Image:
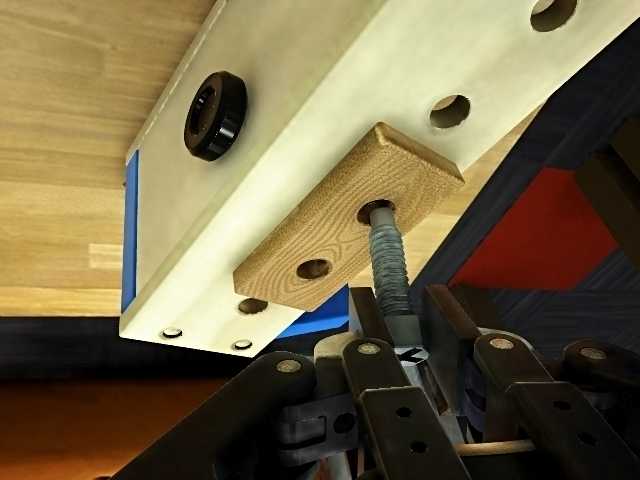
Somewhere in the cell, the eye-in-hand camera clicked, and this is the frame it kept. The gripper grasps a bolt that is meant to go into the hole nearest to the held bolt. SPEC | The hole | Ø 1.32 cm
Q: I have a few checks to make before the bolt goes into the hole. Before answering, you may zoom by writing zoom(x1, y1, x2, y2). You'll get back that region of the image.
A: zoom(300, 160, 450, 310)
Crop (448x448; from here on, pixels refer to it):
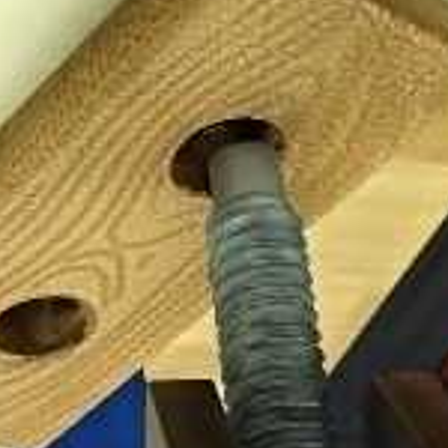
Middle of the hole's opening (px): (227, 158)
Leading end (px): (244, 159)
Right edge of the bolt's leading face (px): (280, 152)
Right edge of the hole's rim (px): (281, 140)
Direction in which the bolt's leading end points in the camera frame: [-0.05, -0.85, 0.53]
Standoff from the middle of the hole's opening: 0.002 m
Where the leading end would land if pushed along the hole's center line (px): (240, 149)
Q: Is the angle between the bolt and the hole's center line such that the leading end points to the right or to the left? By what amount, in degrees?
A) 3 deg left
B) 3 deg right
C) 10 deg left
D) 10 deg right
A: D
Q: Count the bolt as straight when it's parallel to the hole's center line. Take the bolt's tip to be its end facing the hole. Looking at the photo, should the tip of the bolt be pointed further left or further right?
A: It should be pointed further left.
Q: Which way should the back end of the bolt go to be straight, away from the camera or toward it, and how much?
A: Toward the camera, 4 degrees.
